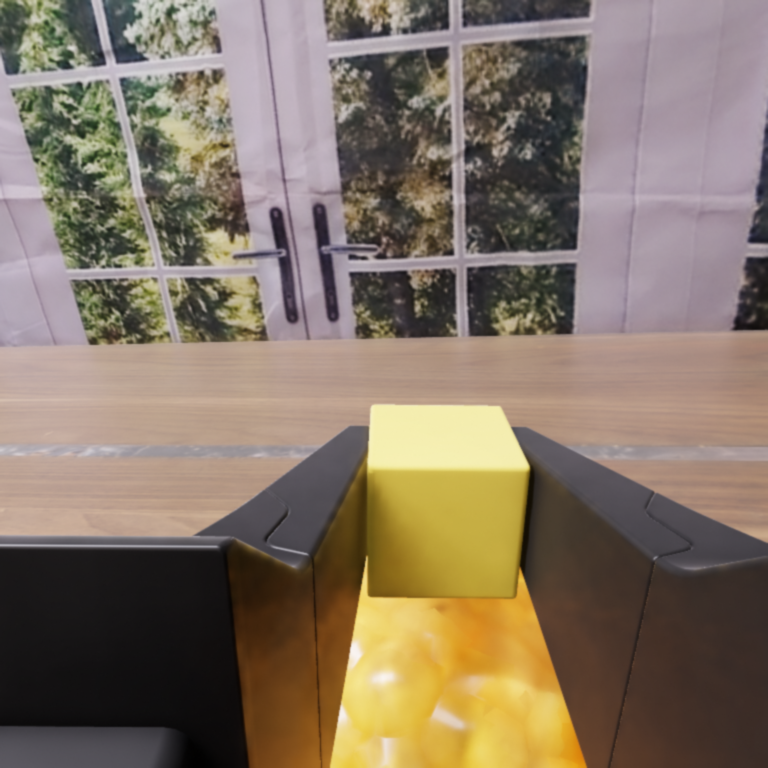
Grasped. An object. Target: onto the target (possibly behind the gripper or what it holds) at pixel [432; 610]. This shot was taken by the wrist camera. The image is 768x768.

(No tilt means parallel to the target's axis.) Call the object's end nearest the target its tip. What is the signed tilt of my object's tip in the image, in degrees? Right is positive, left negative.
-5°
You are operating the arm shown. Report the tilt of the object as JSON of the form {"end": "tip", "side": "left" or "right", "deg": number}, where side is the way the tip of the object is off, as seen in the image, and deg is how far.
{"end": "tip", "side": "left", "deg": 5}
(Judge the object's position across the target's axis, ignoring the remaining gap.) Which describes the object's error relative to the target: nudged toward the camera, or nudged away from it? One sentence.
It's nudged toward the camera.
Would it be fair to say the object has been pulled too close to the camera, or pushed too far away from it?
pulled
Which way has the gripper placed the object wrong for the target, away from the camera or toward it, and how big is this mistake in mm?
Toward the camera, 4 mm.
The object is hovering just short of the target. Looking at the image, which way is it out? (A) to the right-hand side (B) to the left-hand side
A
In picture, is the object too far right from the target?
Yes
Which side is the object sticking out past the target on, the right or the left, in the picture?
right
